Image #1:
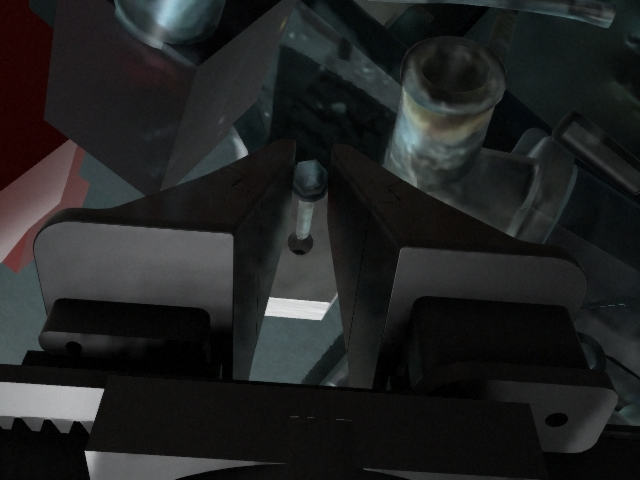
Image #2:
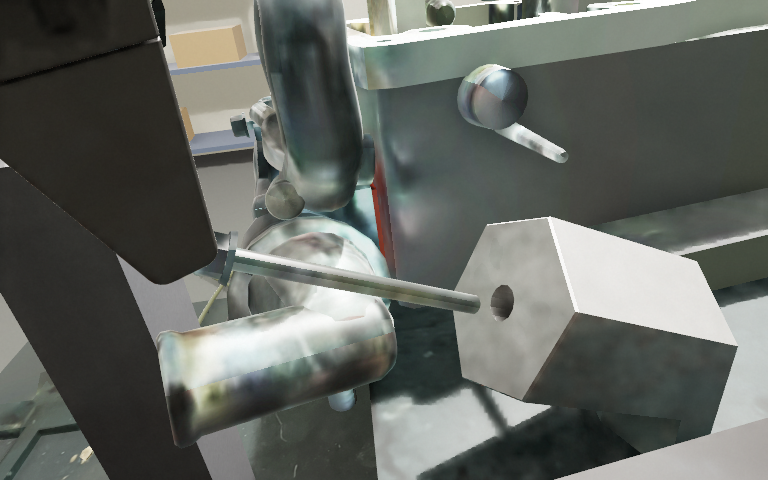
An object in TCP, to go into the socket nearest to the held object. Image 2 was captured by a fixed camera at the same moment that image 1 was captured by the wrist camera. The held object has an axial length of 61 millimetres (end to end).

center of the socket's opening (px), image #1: (300,242)
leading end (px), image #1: (302,233)
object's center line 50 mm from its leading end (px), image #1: (308,187)
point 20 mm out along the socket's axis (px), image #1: (302,228)
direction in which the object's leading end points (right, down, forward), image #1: [-0.05, 0.23, 0.97]
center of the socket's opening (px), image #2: (501,302)
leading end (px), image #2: (476,305)
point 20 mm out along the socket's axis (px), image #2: (427,287)
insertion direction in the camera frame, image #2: [0.90, 0.22, 0.38]
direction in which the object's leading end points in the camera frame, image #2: [0.90, 0.21, 0.38]
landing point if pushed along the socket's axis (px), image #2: (499,309)
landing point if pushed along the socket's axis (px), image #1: (301,237)
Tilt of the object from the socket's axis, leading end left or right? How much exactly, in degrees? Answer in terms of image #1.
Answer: 0°
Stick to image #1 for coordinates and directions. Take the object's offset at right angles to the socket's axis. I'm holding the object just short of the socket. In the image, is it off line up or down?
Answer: up
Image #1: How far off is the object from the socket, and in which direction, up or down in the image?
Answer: 1.6 mm up
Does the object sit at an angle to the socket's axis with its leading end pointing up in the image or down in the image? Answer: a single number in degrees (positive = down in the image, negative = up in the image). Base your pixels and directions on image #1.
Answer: 0
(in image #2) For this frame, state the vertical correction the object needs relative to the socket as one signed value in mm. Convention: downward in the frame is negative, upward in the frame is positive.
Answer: +1.7 mm
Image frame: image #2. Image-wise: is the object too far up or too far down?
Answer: Too far down
